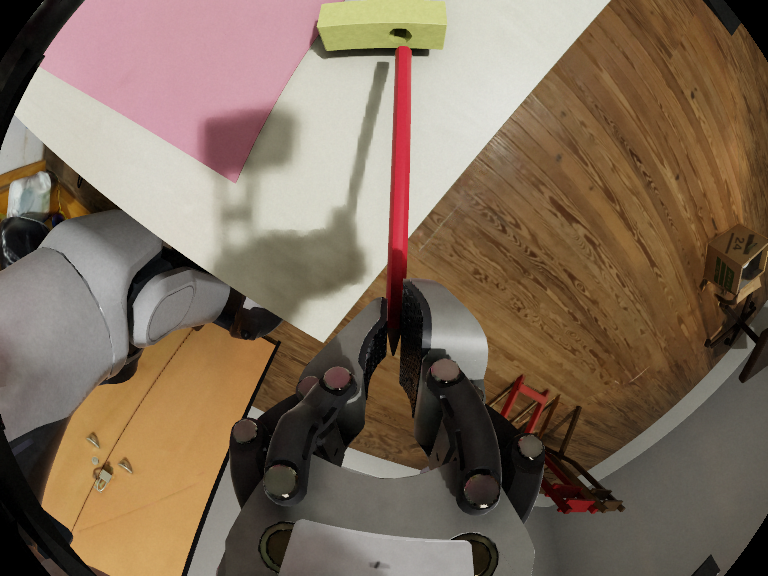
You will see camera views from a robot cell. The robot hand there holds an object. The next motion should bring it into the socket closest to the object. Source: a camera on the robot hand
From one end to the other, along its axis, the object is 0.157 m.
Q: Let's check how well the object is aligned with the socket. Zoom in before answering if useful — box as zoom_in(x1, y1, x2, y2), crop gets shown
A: zoom_in(360, 0, 460, 100)
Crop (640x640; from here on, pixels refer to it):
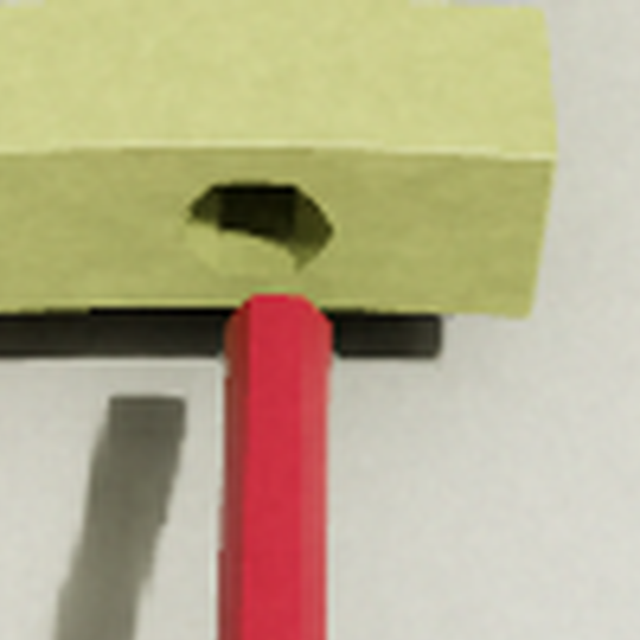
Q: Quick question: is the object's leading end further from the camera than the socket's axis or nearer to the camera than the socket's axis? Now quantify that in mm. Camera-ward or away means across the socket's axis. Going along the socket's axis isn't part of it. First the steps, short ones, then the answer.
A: Leading end at [278, 323], socket at [255, 229]
Gap along the axis ≈ 10.2 mm
Pushed straight in, it lands at [279, 242]
Its miss has a component of 12.1 px further from the camera
Scale that way ≈ 7.19 px/mm
Offset = 12.1 / 7.19 = 1.7 mm
=> further, 1.7 mm
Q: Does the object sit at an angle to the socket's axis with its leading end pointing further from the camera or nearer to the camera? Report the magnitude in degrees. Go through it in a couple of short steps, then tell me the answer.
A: If it were straight, the object would be seen about 49° from end-on
It's seen about 48° from end-on
Its rear end leans 49 - 48 = 1° nearer to the camera, so its leading end points further from the camera
=> further, 1°
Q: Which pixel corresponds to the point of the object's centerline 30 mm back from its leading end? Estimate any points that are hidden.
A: [272, 592]
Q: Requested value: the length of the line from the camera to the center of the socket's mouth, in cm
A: 18.7 cm
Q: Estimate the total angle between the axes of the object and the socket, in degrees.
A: 2°
